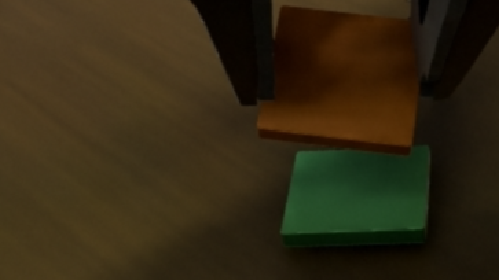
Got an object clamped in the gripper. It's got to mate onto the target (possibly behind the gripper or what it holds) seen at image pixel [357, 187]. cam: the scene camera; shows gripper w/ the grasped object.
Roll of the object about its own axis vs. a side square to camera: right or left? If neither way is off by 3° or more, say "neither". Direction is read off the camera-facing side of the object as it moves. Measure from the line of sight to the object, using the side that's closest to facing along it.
Left
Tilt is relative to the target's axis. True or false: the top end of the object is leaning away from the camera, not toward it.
False
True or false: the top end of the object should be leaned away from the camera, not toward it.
True
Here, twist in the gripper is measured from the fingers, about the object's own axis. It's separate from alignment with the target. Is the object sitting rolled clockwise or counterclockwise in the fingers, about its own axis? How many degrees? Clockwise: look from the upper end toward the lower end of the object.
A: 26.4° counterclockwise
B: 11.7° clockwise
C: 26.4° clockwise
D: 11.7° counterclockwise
B
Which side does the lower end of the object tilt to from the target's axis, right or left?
Left
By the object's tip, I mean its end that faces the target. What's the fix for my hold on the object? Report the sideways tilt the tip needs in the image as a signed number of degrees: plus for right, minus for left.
5.3°
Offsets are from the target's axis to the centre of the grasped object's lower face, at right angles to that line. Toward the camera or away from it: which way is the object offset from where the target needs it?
Toward
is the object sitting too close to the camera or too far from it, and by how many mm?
too close to the camera, 3.0 mm
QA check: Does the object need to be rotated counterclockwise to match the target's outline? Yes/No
Yes
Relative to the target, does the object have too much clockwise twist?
Yes.
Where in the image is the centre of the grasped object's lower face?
x=343, y=84
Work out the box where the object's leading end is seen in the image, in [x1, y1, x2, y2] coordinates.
[257, 16, 426, 157]
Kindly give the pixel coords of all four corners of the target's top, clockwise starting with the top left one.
x=296, y=150, x=429, y=144, x=425, y=228, x=279, y=233
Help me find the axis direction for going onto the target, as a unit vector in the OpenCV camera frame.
[0.13, 0.78, 0.62]
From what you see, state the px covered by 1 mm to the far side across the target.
3.3
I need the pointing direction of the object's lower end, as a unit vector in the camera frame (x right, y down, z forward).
[0.01, 0.46, 0.89]
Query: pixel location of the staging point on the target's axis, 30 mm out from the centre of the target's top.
x=338, y=38
